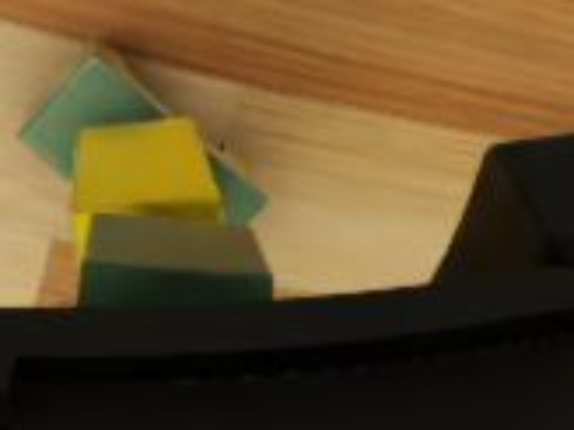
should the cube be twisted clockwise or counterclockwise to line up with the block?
counterclockwise
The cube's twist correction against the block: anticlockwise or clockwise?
The twist correction is anticlockwise.
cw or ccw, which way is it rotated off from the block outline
cw
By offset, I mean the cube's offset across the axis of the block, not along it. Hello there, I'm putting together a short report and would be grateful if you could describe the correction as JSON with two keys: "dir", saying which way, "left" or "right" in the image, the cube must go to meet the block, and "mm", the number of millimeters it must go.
{"dir": "left", "mm": 1.7}
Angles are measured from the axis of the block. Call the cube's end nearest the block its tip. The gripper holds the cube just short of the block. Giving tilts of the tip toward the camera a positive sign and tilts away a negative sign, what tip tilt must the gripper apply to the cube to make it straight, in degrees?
+5°
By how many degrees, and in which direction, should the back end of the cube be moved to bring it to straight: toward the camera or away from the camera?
5°, away from the camera
